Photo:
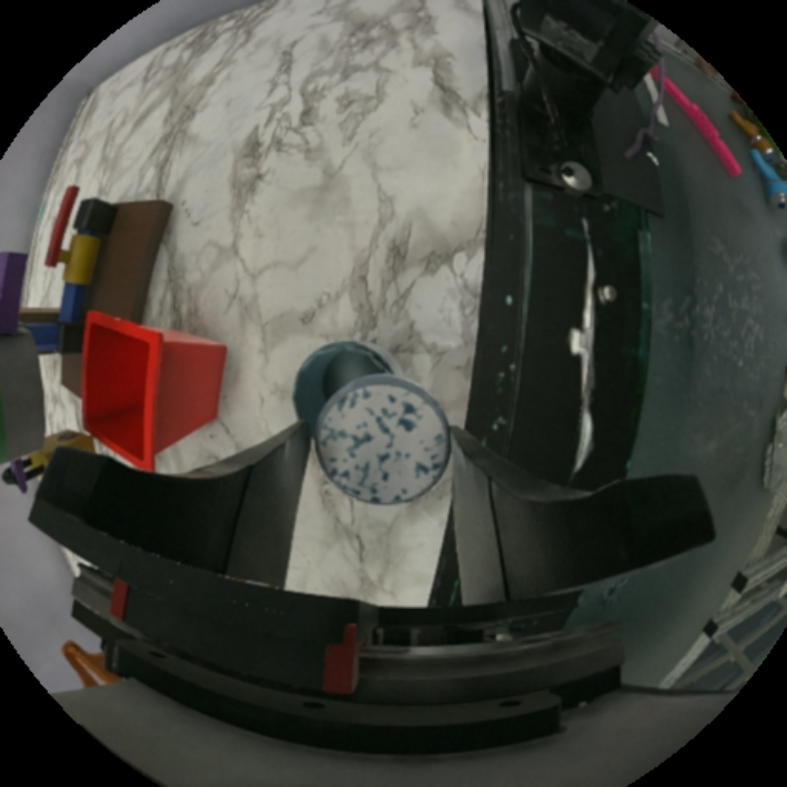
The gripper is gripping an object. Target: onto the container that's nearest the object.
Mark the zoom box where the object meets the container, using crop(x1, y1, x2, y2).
crop(230, 220, 550, 540)
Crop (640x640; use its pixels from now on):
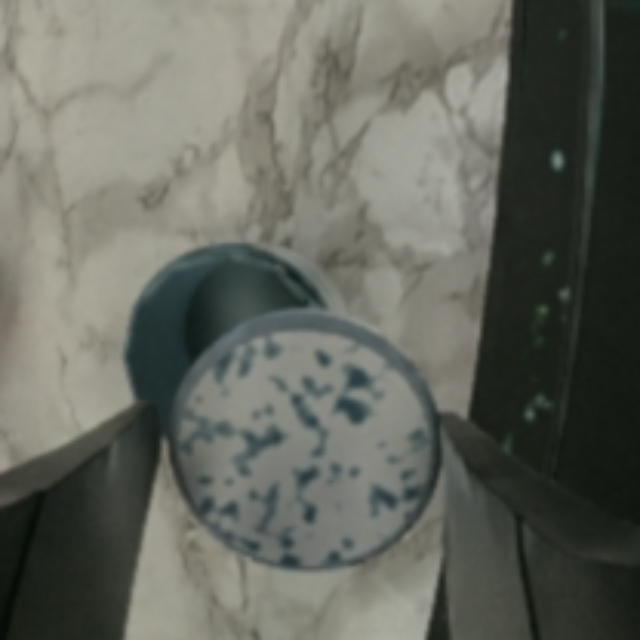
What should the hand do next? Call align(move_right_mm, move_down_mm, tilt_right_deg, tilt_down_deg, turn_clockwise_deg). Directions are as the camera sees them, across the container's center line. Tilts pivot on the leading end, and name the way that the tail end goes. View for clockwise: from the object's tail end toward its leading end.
align(-24.4, -16.8, -3, -2, 0)
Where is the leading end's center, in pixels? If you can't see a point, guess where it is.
(306, 440)
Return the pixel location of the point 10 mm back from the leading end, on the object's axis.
(303, 454)
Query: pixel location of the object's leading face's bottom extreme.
(307, 556)
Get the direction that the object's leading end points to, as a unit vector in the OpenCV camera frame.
[0.03, -0.19, 0.98]
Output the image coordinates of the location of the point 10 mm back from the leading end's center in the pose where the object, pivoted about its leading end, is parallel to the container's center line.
(301, 453)
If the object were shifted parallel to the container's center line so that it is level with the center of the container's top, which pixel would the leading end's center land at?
(312, 424)
